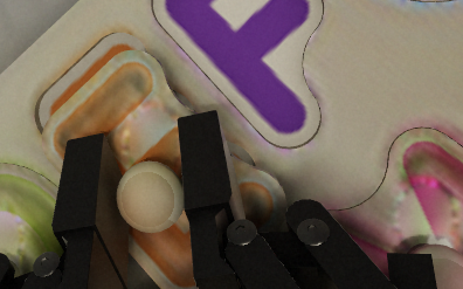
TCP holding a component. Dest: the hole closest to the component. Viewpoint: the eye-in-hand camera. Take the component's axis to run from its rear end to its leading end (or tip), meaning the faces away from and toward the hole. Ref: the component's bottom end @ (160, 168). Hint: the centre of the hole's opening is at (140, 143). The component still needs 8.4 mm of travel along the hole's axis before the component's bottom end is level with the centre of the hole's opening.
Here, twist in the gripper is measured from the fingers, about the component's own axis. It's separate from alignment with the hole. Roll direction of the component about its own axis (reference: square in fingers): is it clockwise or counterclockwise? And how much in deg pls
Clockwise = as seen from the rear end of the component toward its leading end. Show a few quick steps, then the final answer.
Across its leading end, its midline runs from (84, 86) to (243, 258)
Square in the fingers, that would run from (136, 57) to (186, 286)
So it's rolled about 32° counterclockwise
So: Counterclockwise, 32°

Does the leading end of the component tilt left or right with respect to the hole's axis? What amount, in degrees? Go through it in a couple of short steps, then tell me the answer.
Leading end at (160, 168)
10 mm back along its center line: (152, 176)
If it were straight, that would be at (152, 179)
The difference has a component of 0.1 px left
At about 5.33 px/mm, that's 0.1 / 5.33 = 0.0 mm
Its rear end leans asin(0.0 / 10) = 0° that way
So: 0°

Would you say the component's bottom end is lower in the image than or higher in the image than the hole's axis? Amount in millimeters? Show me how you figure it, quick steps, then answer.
Leading end at (160, 168), hole at (140, 143)
Gap along the axis ≈ 8.4 mm
Pushed straight in, it lands at (166, 161)
Its miss has a component of 16.4 px down in the image
Scale that way ≈ 4.7 px/mm
Offset = 16.4 / 4.7 = 3.5 mm
So: Lower, 3.5 mm

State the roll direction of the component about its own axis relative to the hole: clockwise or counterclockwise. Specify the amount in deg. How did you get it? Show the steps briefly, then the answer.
Across its leading end, its midline runs from (84, 86) to (243, 258)
Matched to the hole, that would run from (85, 85) to (242, 259)
So it's rolled about 1° counterclockwise
So: Counterclockwise, 1°

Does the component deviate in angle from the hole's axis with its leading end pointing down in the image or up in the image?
Down

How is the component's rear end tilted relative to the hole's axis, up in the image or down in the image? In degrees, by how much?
Up, 3°
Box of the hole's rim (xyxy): [21, 16, 271, 276]
